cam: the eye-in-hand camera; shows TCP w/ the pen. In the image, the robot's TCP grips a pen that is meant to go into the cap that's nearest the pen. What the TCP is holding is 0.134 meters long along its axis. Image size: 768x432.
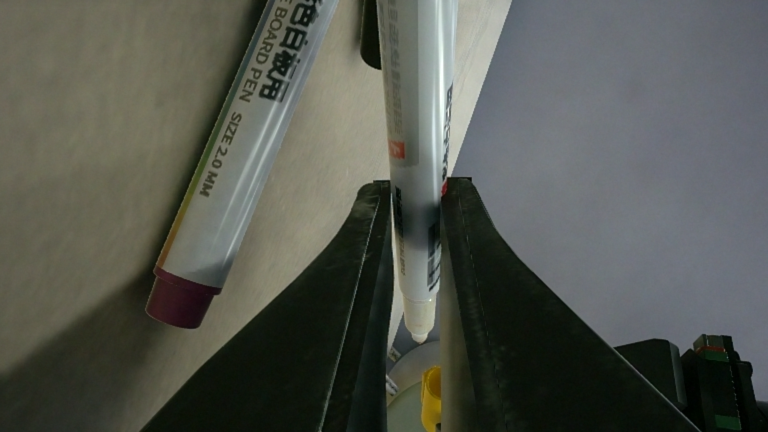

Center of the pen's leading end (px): (419, 341)
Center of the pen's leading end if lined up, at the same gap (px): (446, 365)
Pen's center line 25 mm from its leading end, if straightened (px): (420, 304)

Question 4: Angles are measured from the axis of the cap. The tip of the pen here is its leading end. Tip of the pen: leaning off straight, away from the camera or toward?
Toward

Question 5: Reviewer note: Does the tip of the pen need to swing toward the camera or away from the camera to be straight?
The tip needs to swing 2° away from the camera.
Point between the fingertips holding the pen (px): (416, 242)
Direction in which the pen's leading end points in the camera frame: [0.05, 0.60, 0.80]

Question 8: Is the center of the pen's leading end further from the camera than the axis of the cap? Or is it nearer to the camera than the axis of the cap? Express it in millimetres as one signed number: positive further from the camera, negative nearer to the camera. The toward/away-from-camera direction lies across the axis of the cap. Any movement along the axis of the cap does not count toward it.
6.2
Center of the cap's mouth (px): (443, 382)
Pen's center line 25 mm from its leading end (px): (419, 300)
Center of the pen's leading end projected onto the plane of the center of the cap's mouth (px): (419, 359)

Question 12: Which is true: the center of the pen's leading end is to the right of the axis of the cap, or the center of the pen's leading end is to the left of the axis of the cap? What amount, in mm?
8.0 mm left

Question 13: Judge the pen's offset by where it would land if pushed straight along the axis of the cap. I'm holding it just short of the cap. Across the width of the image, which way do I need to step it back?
To the right.
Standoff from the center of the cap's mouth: 14.8 mm
